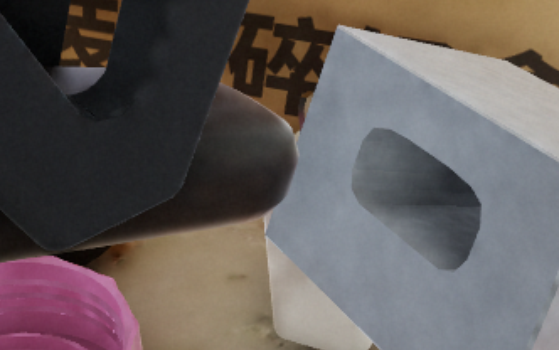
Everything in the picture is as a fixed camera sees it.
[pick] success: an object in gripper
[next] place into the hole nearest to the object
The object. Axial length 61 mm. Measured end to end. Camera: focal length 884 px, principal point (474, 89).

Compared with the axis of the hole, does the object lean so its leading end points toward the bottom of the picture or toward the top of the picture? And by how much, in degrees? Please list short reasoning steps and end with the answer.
Leading end at (261, 137)
10 mm back along its center line: (201, 141)
If it were straight, that would be at (196, 131)
The difference has a component of 9.2 px toward the bottom of the picture
At about 7.76 px/mm, that's 9.2 / 7.76 = 1.2 mm
Its tail end leans asin(1.2 / 10) = 7° that way, so its leading end points toward the top of the picture
So: 7° up
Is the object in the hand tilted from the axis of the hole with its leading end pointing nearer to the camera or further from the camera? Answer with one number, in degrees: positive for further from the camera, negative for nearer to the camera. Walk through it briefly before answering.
If it were straight, the object would be seen about 56° from end-on
It's seen about 49° from end-on
Its tail end leans 56 - 49 = 7° nearer to the camera, so its leading end points further from the camera
So: 7
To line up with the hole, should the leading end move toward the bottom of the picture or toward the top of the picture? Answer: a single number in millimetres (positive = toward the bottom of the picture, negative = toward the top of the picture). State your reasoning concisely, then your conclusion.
Leading end at (261, 137), hole at (412, 194)
Gap along the axis ≈ 29.6 mm
Pushed straight in, it lands at (416, 151)
Its miss has a component of 43.1 px toward the top of the picture
Scale that way ≈ 6.19 px/mm
Offset = 43.1 / 6.19 = 7.0 mm
So: 7.0
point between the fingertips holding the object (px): (49, 156)
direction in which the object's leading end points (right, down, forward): [0.57, 0.00, 0.82]
